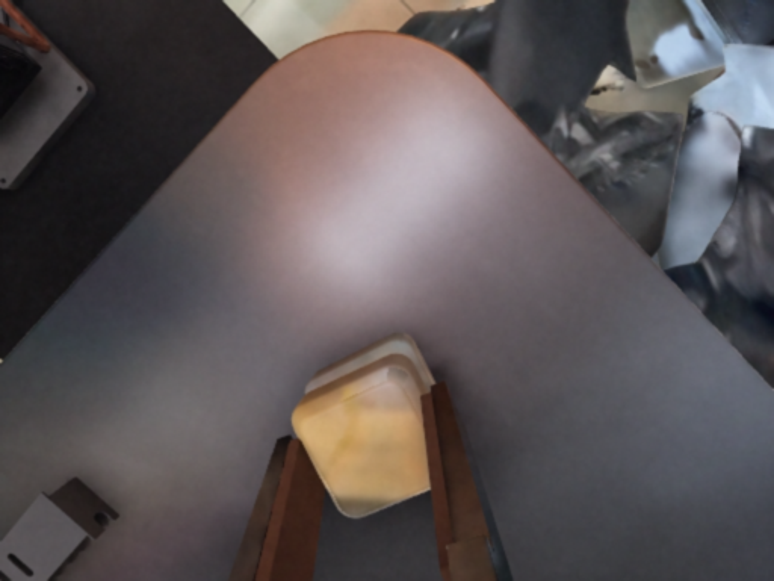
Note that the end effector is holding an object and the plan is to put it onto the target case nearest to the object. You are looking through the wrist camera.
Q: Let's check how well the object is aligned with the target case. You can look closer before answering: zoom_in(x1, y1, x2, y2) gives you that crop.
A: zoom_in(230, 310, 490, 570)
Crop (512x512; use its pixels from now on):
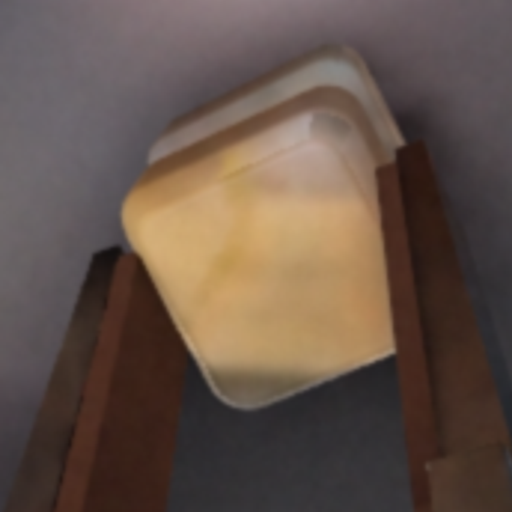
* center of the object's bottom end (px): (291, 229)
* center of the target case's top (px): (291, 214)
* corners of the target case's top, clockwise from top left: (144, 164), (338, 70), (440, 264), (247, 351)
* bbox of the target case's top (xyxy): [144, 70, 440, 351]
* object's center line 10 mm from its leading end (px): (282, 263)
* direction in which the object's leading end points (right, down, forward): [0.10, -0.16, 0.98]
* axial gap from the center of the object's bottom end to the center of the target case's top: 1 mm
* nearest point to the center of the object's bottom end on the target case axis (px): (291, 216)
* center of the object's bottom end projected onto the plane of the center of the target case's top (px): (292, 226)
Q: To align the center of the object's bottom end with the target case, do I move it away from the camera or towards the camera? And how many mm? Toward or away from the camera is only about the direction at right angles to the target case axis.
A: towards, 2 mm
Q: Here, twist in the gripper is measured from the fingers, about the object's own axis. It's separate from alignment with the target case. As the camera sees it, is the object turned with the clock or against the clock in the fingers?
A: against
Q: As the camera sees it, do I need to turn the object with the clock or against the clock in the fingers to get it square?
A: with
